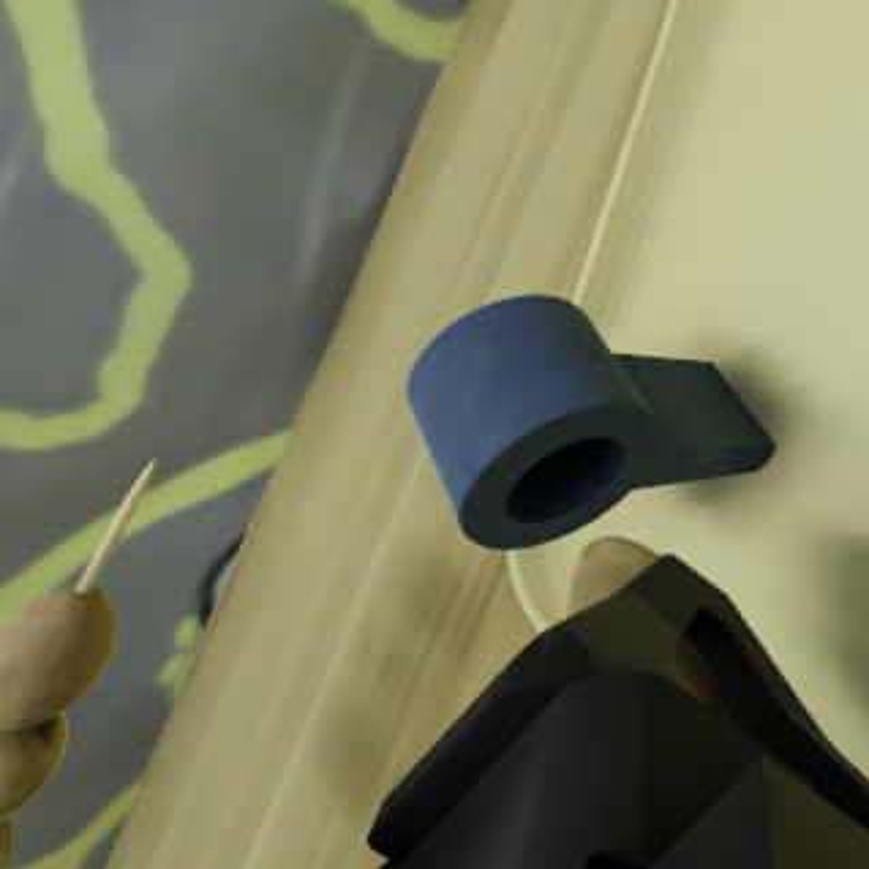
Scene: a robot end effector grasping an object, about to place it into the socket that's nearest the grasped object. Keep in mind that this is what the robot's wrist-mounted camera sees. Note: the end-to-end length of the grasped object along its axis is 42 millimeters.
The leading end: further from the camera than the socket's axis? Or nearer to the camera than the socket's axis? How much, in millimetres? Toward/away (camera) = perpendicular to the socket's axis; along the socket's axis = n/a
4.5 mm nearer

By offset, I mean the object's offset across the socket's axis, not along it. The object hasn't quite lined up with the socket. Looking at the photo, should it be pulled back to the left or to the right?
It should be pulled back to the right.

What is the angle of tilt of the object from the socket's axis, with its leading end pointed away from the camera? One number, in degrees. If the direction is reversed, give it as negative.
-4

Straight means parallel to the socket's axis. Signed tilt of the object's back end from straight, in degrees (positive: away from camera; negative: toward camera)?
+4°

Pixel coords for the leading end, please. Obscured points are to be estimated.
[594, 542]

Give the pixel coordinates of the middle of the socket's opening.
[566, 480]

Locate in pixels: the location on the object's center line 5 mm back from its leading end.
[606, 566]

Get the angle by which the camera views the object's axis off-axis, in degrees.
68

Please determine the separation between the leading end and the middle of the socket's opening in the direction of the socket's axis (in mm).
16.6

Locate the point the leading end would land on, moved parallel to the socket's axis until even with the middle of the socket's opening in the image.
[556, 471]

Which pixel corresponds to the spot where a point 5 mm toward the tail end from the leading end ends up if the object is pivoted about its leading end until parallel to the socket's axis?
[606, 565]

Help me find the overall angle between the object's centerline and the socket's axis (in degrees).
5
